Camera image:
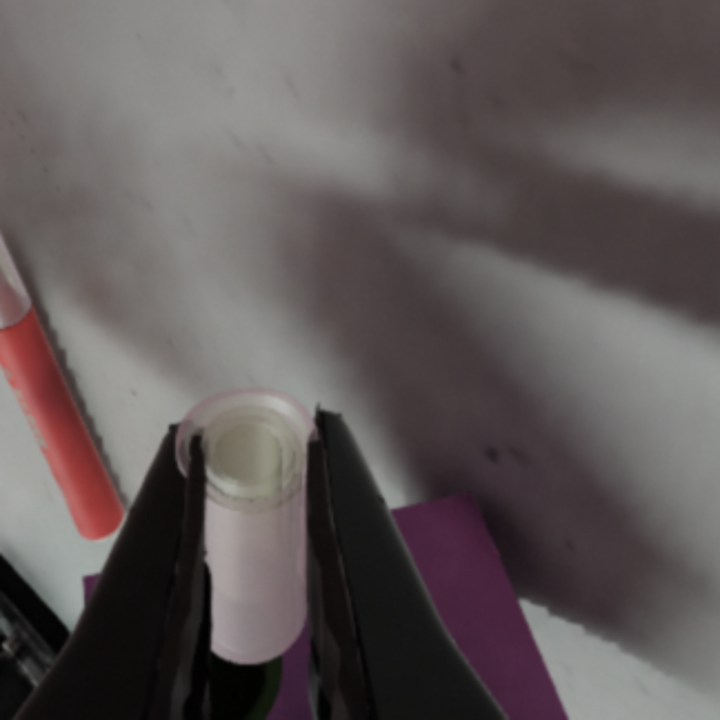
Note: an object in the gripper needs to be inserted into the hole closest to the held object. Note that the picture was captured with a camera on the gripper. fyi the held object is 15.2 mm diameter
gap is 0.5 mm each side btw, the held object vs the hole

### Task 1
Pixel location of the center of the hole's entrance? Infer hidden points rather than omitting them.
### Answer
(206, 664)
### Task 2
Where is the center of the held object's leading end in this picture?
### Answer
(249, 602)
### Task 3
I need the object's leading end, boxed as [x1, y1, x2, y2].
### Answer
[191, 547, 307, 664]
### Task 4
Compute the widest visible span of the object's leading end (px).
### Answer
118
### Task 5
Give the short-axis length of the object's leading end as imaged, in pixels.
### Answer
115
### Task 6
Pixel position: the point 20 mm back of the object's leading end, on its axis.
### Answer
(248, 524)
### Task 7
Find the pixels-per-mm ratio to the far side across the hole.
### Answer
8.1
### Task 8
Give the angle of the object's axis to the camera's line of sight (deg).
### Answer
24
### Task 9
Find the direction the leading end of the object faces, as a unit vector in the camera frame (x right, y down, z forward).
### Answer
[-0.01, 0.77, 0.64]
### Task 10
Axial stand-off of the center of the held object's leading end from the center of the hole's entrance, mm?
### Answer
8.2 mm
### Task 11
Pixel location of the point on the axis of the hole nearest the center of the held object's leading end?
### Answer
(203, 641)
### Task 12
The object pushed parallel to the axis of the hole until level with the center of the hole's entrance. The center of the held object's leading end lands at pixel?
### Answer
(249, 627)
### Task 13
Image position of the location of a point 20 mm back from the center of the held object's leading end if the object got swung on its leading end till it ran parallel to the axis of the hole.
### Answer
(248, 532)
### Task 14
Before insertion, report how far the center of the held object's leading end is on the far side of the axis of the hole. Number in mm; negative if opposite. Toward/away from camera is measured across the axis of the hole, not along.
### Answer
+4.2
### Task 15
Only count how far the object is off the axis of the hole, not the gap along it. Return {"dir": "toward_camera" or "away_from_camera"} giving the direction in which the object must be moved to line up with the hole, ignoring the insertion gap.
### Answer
{"dir": "toward_camera"}
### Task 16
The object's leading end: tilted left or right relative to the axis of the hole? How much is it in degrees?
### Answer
0°
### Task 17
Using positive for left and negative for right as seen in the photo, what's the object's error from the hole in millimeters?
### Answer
-6.2 mm
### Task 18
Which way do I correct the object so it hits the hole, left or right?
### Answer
left
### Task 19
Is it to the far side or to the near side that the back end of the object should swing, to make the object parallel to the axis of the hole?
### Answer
near side
